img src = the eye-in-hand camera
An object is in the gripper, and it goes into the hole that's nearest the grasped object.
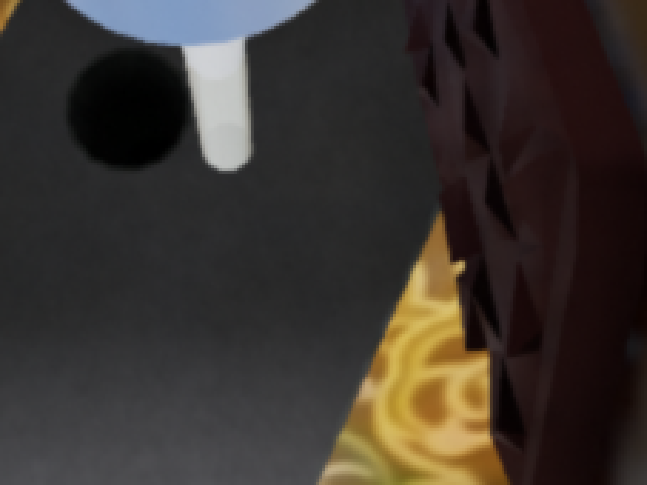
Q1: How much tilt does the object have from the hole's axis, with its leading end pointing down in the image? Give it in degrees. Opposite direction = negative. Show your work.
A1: Leading end at (227, 146)
30 mm back along its center line: (213, 39)
If it were straight, that would be at (215, 52)
The difference has a component of 12.8 px up in the image
At about 12.77 px/mm, that's 12.8 / 12.77 = 1.0 mm
Its tail end leans asin(1.0 / 30) = 2° that way, so its leading end points down in the image
Answer: 2
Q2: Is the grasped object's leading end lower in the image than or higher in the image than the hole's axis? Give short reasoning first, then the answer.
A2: Leading end at (227, 146), hole at (128, 108)
Gap along the axis ≈ 3.7 mm
Pushed straight in, it lands at (228, 155)
Its miss has a component of 48.1 px down in the image
Scale that way ≈ 9.97 px/mm
Offset = 48.1 / 9.97 = 4.8 mm
Answer: lower
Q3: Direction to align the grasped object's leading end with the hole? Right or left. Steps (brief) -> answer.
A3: Leading end at (227, 146), hole at (128, 108)
Gap along the axis ≈ 3.7 mm
Pushed straight in, it lands at (228, 155)
Its miss has a component of 100.4 px right
Scale that way ≈ 10.09 px/mm
Offset = 100.4 / 10.09 = 10.0 mm
Answer: left
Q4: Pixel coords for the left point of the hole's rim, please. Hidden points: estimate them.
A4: (69, 109)
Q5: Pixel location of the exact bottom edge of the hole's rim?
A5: (126, 167)
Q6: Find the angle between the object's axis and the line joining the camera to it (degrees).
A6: 15°
